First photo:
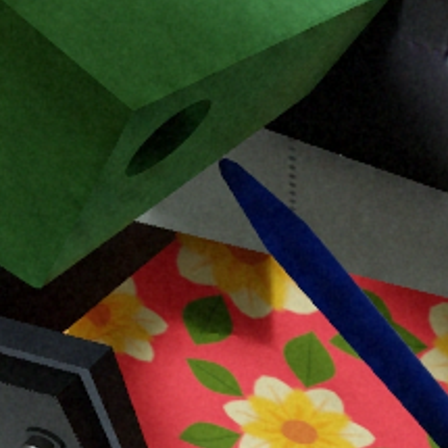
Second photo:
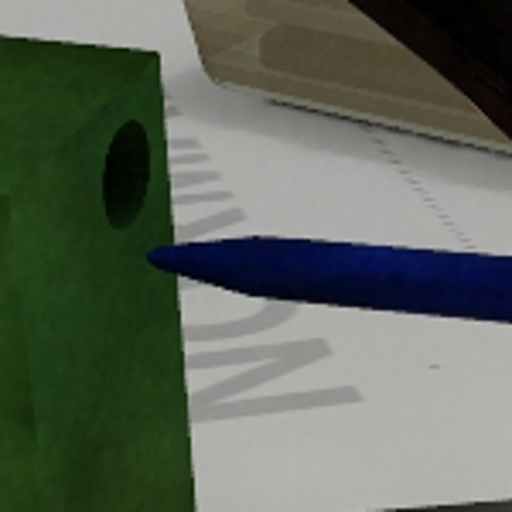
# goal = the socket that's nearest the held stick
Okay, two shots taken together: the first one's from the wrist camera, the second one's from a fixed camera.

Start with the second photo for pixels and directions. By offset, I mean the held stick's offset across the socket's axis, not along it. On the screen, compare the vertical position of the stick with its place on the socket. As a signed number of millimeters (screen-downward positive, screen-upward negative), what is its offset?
+8 mm
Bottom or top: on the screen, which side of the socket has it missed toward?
bottom
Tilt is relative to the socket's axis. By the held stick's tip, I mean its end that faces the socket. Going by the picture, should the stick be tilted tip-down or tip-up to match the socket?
tip-up
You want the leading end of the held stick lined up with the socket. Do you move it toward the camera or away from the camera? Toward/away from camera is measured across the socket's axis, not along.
Away
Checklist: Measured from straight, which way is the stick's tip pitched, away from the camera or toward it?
The tip is pitched 9.0° away from the camera.
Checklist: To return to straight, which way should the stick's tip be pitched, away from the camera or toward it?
The tip should be pitched 9.0° toward the camera.
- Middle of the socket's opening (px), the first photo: (170, 137)
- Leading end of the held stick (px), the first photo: (221, 159)
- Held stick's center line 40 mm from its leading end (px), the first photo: (405, 376)
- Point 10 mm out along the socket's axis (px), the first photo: (246, 202)
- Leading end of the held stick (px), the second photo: (149, 256)
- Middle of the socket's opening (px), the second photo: (126, 175)
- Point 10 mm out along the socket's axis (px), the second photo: (215, 186)
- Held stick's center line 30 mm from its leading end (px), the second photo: (413, 280)
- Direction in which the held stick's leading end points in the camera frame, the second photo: [-0.83, -0.09, 0.54]
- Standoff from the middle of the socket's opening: 4 mm
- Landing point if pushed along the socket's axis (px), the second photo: (114, 251)
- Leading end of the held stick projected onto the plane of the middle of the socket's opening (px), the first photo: (195, 136)
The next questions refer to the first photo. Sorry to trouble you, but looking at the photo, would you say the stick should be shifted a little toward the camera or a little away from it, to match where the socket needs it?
toward
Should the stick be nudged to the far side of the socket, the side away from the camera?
No
